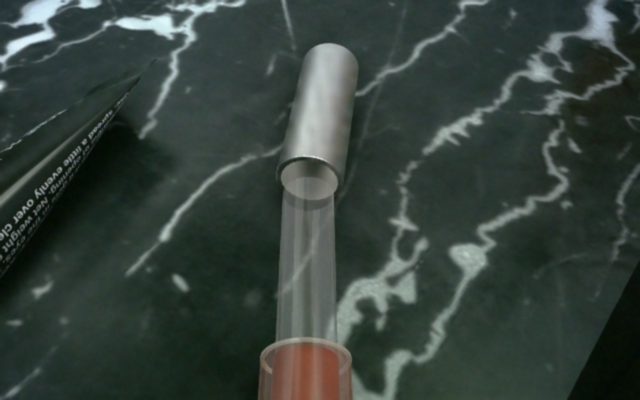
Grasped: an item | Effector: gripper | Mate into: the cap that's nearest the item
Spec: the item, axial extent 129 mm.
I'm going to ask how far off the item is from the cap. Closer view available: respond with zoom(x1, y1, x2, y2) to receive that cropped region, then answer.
zoom(170, 130, 390, 350)
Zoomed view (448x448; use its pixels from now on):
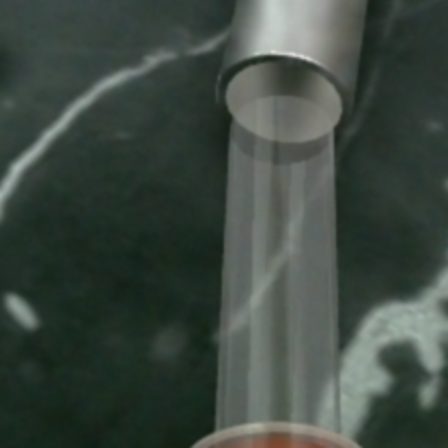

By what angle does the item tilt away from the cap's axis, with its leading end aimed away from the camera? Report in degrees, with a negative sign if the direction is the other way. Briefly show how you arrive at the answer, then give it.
If it were straight, the item would be seen about 49° from end-on
It's seen about 48° from end-on
Its rear end leans 49 - 48 = 1° towards the camera, so its leading end points away from the camera
Answer: 1

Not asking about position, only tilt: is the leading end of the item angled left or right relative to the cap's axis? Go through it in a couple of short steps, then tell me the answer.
Leading end at (281, 130)
30 mm back along its center line: (277, 392)
If it were straight, that would be at (233, 390)
The difference has a component of 43.8 px right
At about 11.72 px/mm, that's 43.8 / 11.72 = 3.7 mm
Its rear end leans asin(3.7 / 30) = 7° that way, so its leading end points left
Answer: left

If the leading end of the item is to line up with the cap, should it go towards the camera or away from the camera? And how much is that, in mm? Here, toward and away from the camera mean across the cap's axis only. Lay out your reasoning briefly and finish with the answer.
Leading end at (281, 130), cap at (283, 103)
Gap along the axis ≈ 1.8 mm
Pushed straight in, it lands at (284, 117)
Its miss has a component of 13.6 px away from the camera
Scale that way ≈ 6.58 px/mm
Offset = 13.6 / 6.58 = 2.1 mm
Answer: towards, 2.1 mm

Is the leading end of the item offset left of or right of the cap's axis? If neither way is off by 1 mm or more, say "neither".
neither

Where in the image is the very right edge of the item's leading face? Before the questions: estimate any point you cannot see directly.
(333, 135)

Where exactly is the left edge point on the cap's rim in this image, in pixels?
(225, 92)

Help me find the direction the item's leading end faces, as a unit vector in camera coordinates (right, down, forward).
[0.00, -0.75, 0.66]

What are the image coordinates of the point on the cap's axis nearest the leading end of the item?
(281, 116)

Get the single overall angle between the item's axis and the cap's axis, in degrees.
7°
